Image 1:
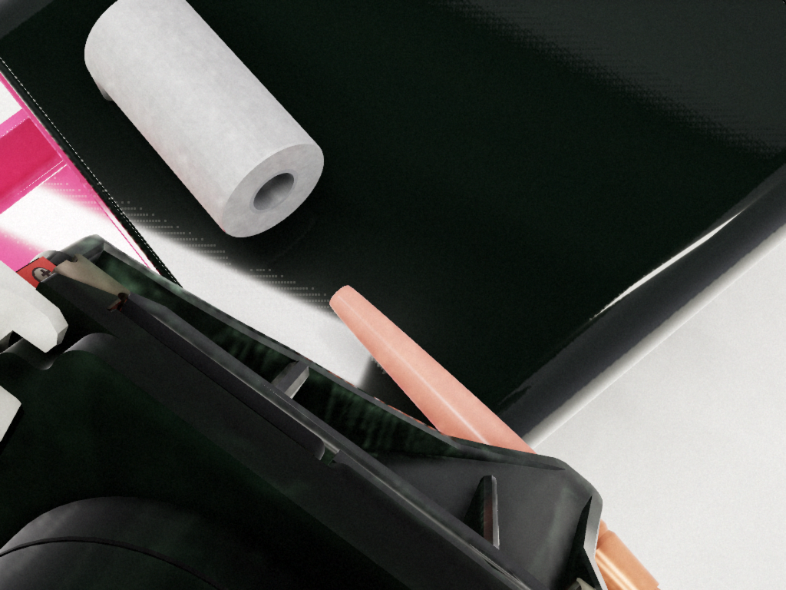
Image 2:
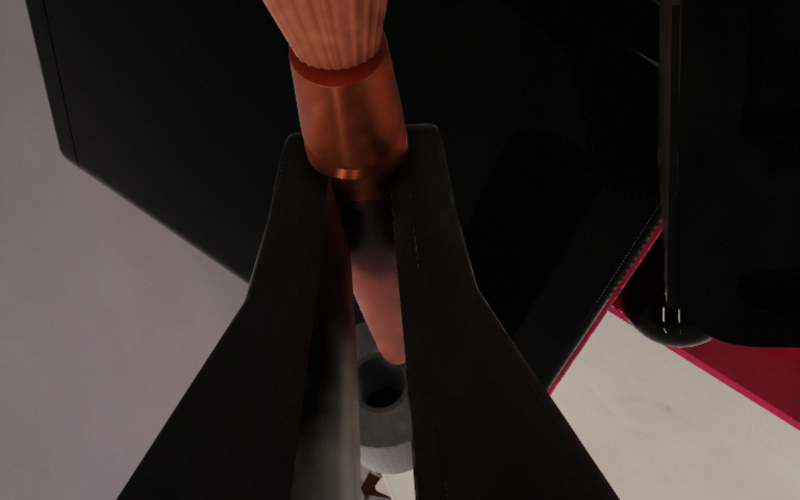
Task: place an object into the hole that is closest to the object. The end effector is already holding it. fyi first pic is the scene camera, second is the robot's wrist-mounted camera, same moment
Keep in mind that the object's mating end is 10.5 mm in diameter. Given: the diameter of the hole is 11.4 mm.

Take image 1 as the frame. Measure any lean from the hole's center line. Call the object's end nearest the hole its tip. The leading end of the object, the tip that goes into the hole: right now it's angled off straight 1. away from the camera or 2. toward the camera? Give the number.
2
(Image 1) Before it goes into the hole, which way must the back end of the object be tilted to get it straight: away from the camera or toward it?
The back end must be tilted 4° toward the camera.
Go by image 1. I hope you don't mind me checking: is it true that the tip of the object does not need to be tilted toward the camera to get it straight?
Yes
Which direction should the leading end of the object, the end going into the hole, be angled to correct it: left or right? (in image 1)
right
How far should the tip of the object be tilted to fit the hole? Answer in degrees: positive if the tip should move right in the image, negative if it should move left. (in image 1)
+4°
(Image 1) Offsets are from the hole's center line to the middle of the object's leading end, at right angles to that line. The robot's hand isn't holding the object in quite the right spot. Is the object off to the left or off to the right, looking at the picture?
It's off to the left.
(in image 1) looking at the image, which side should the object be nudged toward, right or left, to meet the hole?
right
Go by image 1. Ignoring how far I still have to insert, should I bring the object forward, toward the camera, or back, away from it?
I should bring it forward.
